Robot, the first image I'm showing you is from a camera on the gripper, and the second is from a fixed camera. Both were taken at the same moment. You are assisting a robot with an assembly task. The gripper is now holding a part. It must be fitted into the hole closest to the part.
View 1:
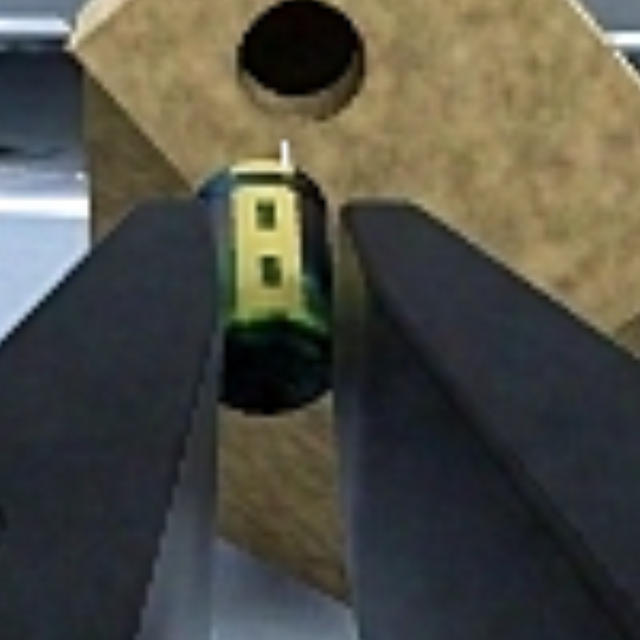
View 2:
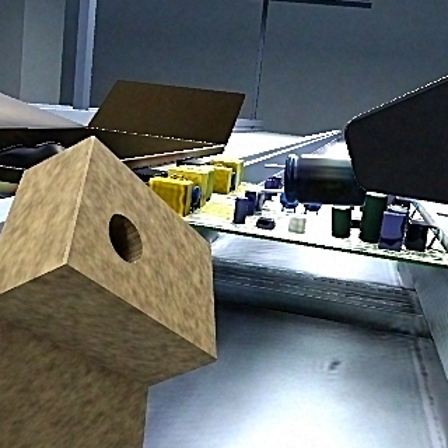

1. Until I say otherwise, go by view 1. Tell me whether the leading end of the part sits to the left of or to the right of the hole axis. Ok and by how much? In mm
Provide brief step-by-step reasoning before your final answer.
Leading end at (256, 164), hole at (301, 61)
Gap along the axis ≈ 30.8 mm
Pushed straight in, it lands at (249, 64)
Its miss has a component of 52.2 px to the left
Scale that way ≈ 13.03 px/mm
Offset = 52.2 / 13.03 = 4.0 mm
Answer: 4.0 mm left

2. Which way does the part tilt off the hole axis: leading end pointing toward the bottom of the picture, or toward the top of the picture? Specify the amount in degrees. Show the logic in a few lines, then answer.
Leading end at (256, 164)
10 mm back along its center line: (263, 277)
If it were straight, that would be at (259, 208)
The difference has a component of 73.2 px toward the bottom of the picture
At about 16.65 px/mm, that's 73.2 / 16.65 = 4.4 mm
Its tail end leans asin(4.4 / 10) = 26° that way, so its leading end points toward the top of the picture
Answer: 26 degrees up

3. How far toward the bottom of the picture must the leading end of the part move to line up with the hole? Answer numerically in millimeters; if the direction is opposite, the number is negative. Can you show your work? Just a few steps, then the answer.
Leading end at (256, 164), hole at (301, 61)
Gap along the axis ≈ 30.8 mm
Pushed straight in, it lands at (249, 64)
Its miss has a component of 3.4 px toward the bottom of the picture
Scale that way ≈ 12.74 px/mm
Offset = 3.4 / 12.74 = 0.3 mm
Answer: -0.3

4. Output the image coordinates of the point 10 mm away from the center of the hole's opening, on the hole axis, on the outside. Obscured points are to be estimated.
(307, 89)

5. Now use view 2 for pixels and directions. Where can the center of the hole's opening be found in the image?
(126, 238)

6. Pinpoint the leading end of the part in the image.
(262, 178)

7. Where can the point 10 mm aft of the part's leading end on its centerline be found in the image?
(321, 180)

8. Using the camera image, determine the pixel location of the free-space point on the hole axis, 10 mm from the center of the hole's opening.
(169, 218)

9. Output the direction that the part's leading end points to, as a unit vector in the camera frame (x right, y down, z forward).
[-0.99, -0.03, 0.14]

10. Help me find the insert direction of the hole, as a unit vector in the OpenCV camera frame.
[-0.89, 0.41, 0.20]

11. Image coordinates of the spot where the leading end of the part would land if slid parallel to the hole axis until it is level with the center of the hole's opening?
(115, 245)
